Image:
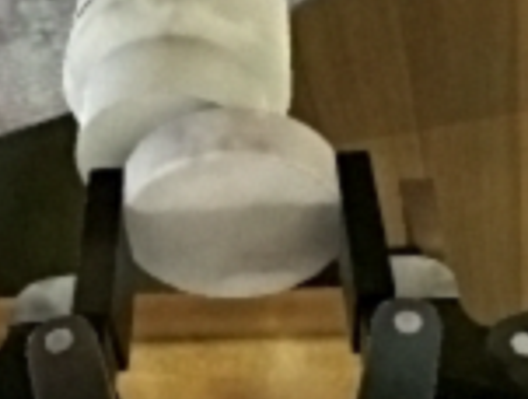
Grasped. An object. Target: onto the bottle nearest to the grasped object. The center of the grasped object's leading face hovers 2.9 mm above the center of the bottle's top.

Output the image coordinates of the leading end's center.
[233, 188]

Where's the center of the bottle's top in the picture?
[172, 165]

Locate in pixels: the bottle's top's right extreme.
[268, 171]

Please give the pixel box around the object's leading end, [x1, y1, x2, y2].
[123, 106, 342, 255]

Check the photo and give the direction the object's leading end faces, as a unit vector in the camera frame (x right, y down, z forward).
[-0.03, -0.78, 0.62]

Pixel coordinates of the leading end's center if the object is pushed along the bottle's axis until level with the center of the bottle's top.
[233, 178]

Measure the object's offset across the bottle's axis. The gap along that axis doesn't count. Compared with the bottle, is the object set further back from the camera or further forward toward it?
Further back
